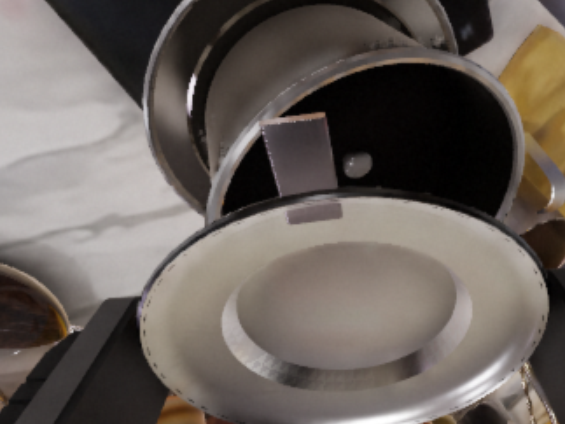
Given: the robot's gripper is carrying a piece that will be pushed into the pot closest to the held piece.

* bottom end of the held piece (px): (348, 303)
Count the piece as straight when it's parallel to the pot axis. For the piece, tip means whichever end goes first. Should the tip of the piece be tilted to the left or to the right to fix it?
The tip should be tilted to the left.
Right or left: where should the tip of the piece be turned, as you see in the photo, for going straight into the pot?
left
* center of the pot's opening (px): (383, 216)
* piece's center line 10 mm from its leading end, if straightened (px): (366, 345)
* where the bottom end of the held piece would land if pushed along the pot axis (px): (324, 251)
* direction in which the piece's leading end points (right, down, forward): [-0.08, -0.64, 0.77]
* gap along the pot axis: 15.5 mm
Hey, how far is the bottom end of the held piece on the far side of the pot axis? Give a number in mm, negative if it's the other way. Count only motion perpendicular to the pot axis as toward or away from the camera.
0.6
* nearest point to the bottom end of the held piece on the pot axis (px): (414, 264)
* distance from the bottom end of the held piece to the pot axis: 15.1 mm
